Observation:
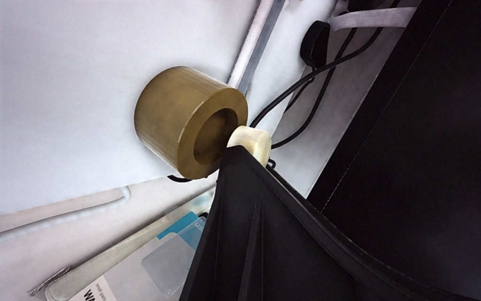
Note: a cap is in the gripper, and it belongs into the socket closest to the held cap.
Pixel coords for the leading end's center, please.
[237, 149]

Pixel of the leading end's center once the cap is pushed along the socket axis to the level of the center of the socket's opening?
[230, 145]

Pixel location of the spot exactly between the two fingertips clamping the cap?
[247, 155]

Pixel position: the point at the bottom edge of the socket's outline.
[200, 164]

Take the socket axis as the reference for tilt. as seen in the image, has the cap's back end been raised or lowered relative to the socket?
it's been raised.

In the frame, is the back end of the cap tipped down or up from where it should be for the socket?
up

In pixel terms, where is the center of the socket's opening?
[217, 137]

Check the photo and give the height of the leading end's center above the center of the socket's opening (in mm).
5

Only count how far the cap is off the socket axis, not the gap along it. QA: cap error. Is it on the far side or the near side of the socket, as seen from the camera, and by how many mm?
Far side, 18 mm

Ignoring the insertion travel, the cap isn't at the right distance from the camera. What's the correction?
Bring it closer to the camera.

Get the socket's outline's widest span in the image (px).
64

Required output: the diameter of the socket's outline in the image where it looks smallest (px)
34

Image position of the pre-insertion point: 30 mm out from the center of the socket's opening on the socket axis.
[261, 165]
